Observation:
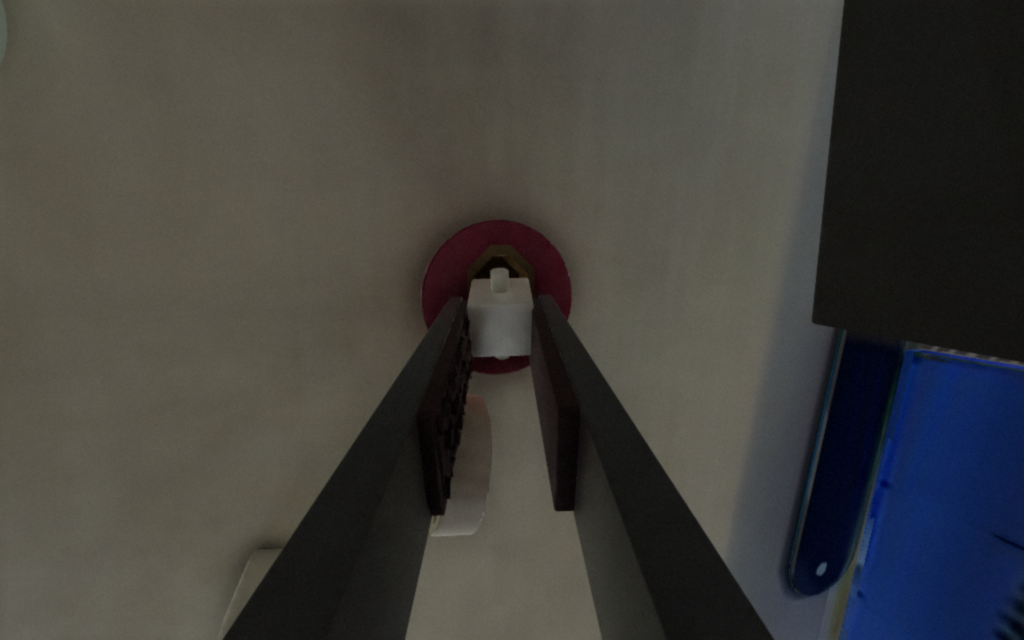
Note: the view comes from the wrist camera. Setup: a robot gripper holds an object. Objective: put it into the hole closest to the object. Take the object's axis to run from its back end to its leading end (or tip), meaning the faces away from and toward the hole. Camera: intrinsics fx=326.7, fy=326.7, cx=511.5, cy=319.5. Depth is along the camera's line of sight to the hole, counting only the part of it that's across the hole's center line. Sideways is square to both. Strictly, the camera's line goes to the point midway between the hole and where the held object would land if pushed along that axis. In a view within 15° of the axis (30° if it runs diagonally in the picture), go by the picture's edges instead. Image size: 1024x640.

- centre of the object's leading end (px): (501, 302)
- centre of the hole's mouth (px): (502, 300)
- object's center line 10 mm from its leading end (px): (501, 318)
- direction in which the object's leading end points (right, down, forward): [-0.03, -0.51, 0.86]
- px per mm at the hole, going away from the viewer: 2.9
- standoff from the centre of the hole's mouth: 6.9 mm
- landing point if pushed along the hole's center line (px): (495, 300)
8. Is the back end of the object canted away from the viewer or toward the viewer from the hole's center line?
toward
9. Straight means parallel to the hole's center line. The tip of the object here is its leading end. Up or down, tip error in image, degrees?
Up 25°
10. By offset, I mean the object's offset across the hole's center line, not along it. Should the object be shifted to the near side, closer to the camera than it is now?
No
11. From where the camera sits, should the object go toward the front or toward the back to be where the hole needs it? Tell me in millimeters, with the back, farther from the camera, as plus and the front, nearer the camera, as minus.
+2.1 mm
